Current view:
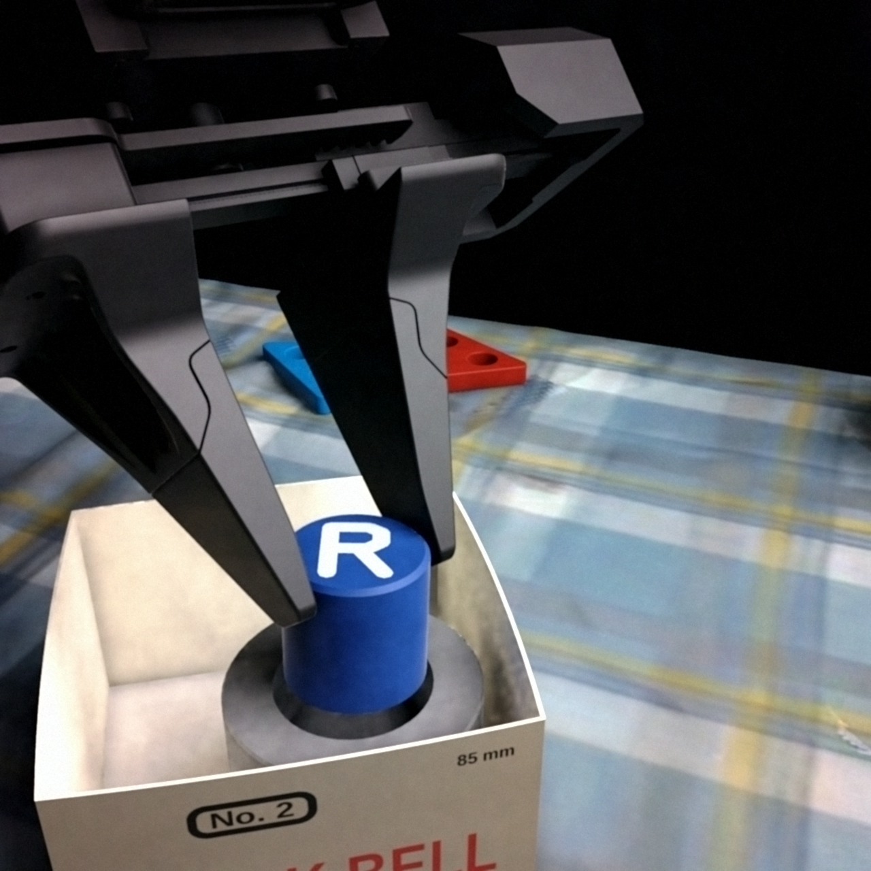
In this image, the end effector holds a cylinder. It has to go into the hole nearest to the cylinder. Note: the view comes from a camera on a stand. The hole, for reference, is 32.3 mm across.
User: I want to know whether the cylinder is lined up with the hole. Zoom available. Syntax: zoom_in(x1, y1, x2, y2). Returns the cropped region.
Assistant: zoom_in(200, 470, 530, 800)
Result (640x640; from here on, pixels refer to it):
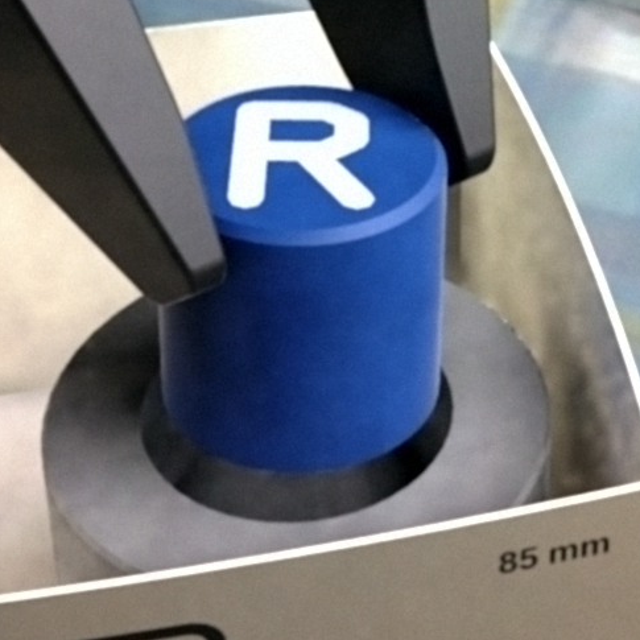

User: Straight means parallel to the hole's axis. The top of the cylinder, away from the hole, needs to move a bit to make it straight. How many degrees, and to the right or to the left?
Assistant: 2° to the left

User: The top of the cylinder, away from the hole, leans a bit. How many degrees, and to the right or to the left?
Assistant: 2° to the right

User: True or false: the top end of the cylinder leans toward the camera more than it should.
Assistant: False

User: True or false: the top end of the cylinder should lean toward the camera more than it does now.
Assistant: True

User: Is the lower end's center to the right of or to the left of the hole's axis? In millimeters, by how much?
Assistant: right, 0.5 mm
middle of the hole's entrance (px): [297, 408]
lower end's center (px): [301, 388]
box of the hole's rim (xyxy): [139, 308, 452, 522]
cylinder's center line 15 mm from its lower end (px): [301, 269]
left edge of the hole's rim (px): [139, 418]
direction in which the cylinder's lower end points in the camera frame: [-0.03, 0.89, 0.45]
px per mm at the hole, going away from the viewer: 6.7
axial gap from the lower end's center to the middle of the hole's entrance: 2.7 mm
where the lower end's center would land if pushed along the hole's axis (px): [302, 408]
